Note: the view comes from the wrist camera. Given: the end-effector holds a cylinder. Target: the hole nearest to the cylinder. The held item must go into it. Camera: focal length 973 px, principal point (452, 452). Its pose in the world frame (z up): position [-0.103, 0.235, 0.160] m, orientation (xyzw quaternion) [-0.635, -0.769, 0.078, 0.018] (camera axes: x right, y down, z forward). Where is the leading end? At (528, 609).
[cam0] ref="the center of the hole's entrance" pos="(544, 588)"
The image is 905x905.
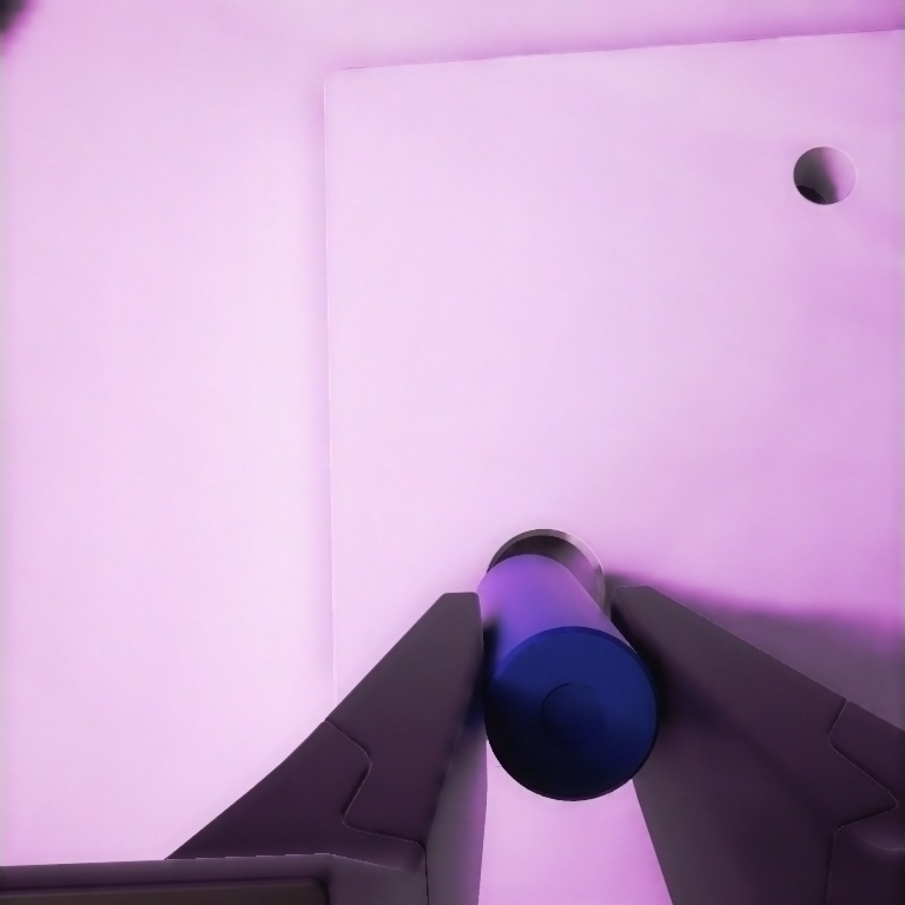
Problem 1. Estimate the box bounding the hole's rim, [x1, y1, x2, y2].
[485, 529, 604, 649]
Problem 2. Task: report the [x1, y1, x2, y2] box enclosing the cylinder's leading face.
[472, 553, 585, 665]
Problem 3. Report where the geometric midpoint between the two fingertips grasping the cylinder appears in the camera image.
(534, 633)
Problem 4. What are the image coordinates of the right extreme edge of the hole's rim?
(605, 588)
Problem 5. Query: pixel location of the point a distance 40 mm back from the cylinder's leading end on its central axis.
(561, 687)
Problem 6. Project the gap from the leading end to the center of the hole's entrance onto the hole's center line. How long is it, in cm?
Hard to tell from nearly end-on: roughly 0.00 to 0.80 cm. A look from the side would settle it.
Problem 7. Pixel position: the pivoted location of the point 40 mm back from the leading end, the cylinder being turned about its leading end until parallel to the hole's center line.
(531, 616)
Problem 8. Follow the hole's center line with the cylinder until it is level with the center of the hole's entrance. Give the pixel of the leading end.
(528, 609)
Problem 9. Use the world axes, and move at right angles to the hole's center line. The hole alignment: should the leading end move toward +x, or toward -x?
-x
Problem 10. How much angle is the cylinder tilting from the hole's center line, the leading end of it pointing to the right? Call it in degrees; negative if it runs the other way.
-4
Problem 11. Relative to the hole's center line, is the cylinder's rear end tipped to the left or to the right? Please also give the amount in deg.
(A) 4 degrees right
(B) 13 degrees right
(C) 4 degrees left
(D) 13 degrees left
A
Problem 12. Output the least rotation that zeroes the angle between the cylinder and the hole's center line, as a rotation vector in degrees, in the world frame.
[6, -9, 0]
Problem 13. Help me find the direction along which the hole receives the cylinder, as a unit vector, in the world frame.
[0.00, 0.00, -1.00]
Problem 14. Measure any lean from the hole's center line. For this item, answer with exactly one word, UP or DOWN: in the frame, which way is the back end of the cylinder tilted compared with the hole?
DOWN
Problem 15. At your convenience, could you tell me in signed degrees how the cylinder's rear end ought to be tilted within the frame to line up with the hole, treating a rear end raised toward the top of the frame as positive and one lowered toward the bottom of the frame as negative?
+10°
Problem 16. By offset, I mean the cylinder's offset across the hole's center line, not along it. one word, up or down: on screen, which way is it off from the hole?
down
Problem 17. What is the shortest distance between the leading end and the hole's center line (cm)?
0.37 cm
